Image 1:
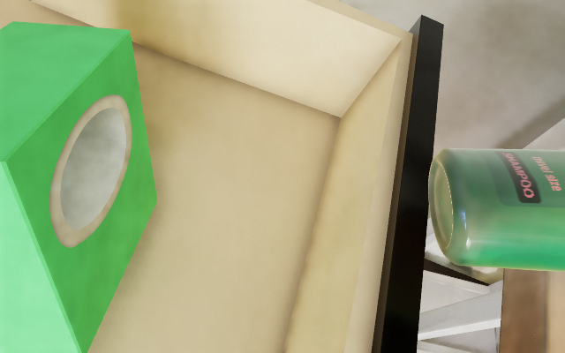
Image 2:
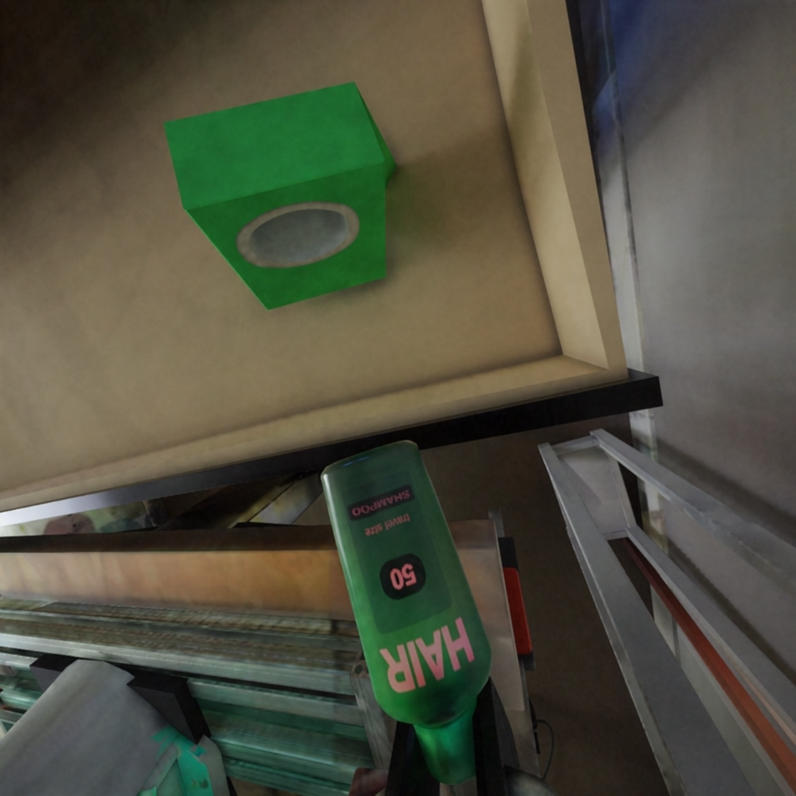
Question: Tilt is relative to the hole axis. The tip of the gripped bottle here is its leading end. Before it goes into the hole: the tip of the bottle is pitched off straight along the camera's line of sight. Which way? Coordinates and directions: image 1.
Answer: Away from the lens
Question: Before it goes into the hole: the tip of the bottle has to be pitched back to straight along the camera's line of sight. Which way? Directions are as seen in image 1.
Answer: Toward the lens
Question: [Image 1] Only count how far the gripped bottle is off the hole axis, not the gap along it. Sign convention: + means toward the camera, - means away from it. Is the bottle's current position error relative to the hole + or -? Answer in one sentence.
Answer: The error is -.
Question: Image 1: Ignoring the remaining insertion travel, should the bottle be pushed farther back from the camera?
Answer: No.
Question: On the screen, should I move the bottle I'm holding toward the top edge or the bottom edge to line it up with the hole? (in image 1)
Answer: top
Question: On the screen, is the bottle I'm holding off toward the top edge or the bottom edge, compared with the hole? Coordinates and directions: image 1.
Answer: bottom
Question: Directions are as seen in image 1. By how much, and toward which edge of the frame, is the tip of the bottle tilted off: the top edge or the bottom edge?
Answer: 3° toward the bottom edge
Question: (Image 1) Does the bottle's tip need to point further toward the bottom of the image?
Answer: No
